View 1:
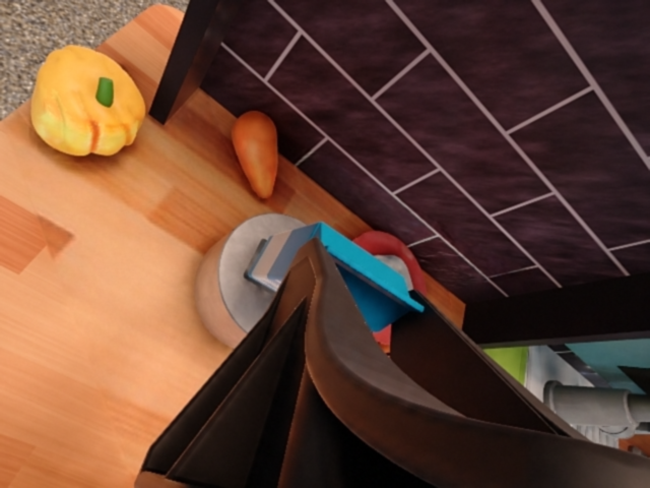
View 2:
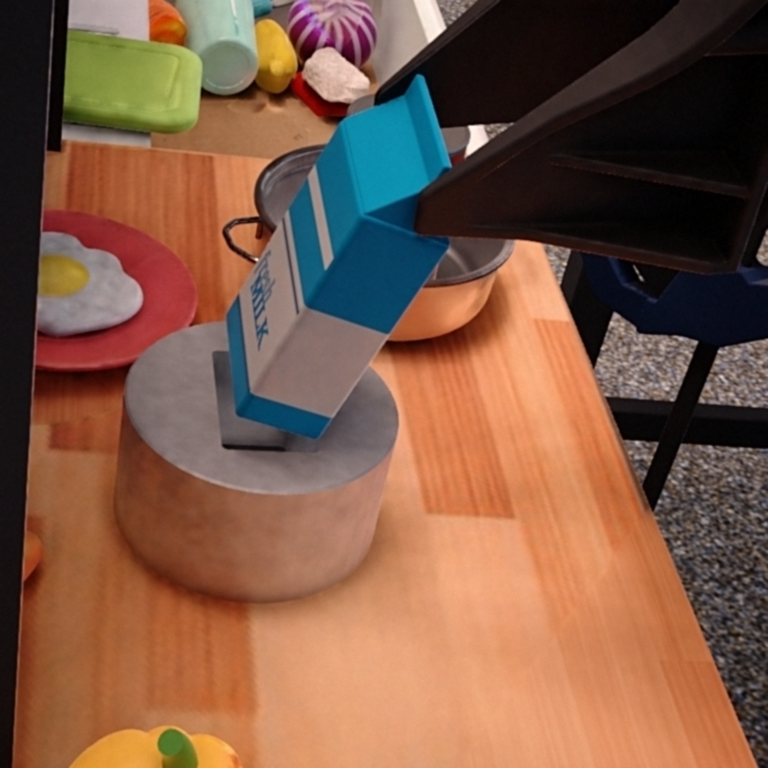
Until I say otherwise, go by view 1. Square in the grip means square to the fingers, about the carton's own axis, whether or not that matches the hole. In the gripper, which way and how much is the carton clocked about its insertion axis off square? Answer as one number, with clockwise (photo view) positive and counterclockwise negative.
5°

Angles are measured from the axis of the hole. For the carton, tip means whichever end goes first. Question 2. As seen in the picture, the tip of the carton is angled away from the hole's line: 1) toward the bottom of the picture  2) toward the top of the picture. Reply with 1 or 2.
2

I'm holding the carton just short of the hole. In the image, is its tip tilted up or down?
Up

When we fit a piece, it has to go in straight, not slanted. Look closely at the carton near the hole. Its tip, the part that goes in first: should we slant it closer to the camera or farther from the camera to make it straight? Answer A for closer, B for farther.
A

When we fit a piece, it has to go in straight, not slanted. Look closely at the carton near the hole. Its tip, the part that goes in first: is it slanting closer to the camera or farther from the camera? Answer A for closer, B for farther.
B

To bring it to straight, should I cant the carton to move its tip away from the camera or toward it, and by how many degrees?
Tip toward the camera, 17°
